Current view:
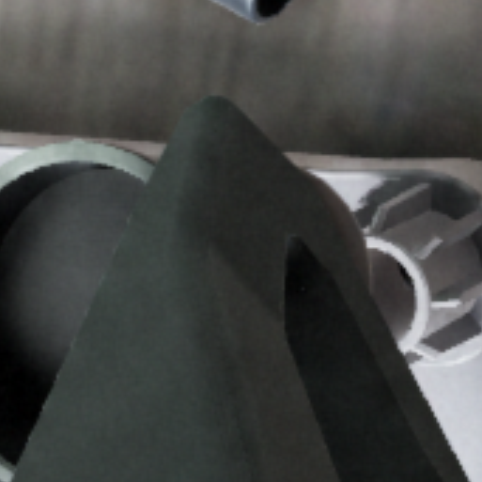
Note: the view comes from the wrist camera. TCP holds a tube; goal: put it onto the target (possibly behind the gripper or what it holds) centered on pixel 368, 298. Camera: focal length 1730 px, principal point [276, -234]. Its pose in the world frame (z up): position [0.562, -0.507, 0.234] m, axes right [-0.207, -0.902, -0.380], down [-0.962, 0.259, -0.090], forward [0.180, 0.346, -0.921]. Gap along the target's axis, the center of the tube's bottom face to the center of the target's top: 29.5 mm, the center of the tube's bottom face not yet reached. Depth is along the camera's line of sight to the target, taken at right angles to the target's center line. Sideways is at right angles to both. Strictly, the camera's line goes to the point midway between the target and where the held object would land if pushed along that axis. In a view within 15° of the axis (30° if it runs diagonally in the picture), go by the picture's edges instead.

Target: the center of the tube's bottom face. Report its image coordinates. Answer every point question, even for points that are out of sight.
[270, 275]

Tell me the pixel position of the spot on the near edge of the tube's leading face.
[365, 224]

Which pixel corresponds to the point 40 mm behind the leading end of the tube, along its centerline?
[72, 321]

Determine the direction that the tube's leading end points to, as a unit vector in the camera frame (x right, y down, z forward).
[0.38, 0.18, 0.91]

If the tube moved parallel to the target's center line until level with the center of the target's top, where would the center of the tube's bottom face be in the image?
[368, 229]

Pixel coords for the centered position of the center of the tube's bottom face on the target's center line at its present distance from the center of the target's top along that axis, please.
[269, 356]

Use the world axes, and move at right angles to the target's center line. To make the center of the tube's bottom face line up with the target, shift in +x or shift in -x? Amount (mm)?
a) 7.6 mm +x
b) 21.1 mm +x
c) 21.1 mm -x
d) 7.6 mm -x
d

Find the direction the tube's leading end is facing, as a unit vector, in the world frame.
[-0.09, 0.01, -1.00]

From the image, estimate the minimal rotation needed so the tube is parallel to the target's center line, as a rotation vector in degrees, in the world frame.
[-1, -5, 0]

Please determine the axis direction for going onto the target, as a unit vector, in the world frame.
[0.00, 0.00, -1.00]

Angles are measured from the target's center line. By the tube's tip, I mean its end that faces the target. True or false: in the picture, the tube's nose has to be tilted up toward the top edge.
True

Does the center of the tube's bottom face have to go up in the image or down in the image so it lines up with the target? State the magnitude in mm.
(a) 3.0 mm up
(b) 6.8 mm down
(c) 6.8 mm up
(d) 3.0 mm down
b

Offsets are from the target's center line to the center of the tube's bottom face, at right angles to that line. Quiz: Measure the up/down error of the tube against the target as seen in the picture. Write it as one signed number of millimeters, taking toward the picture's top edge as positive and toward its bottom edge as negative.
+6.8 mm
